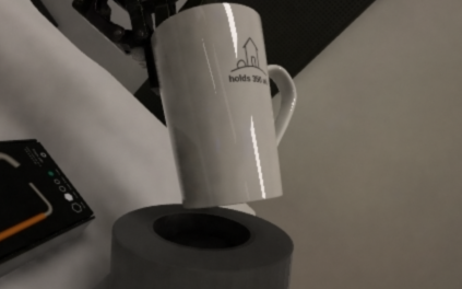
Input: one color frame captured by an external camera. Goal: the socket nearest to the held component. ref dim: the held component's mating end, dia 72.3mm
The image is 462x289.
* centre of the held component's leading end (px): [231, 201]
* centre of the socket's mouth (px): [201, 228]
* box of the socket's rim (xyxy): [152, 212, 250, 248]
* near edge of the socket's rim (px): [197, 247]
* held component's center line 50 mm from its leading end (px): [220, 132]
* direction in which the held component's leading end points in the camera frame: [0.14, 0.98, -0.15]
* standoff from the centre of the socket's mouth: 25 mm
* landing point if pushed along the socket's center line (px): [229, 235]
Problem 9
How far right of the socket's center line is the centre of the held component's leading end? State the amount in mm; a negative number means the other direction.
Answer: 21
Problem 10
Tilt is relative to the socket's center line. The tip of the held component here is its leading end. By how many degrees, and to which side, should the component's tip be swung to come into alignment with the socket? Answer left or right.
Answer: 13 degrees, left
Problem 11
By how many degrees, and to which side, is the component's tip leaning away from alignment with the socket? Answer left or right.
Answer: 13 degrees, right
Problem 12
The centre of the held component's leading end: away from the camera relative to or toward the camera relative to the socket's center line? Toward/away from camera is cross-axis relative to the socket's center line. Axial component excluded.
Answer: toward
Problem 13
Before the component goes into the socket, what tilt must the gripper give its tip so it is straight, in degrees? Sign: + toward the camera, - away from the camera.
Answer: -12°
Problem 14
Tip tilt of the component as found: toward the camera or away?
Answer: As found, the tip is tilted 12° toward the camera.
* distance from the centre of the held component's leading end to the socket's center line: 22 mm
